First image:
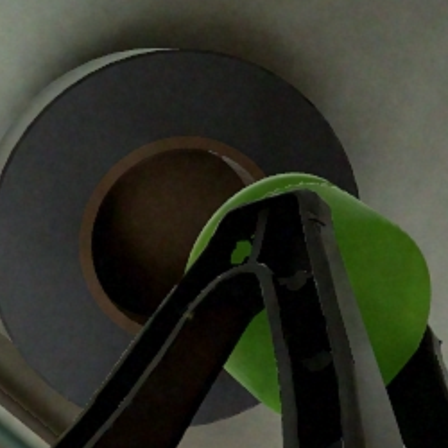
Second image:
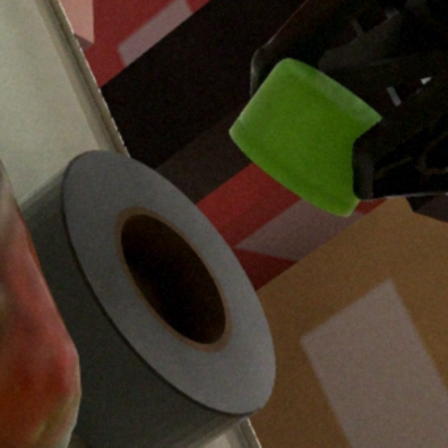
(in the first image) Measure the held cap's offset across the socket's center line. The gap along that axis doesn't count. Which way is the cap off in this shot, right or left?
It's off to the right.
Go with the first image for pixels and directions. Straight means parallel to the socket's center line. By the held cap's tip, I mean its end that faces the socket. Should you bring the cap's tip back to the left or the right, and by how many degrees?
The right, 14.0°
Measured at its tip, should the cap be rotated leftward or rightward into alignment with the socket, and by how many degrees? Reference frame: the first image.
Rightward, 14.0°
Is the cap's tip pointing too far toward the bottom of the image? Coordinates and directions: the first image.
No
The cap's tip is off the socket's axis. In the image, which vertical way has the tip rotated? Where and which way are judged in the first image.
Up
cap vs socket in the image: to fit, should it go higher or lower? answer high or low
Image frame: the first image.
low
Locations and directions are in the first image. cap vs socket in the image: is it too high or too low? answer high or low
high
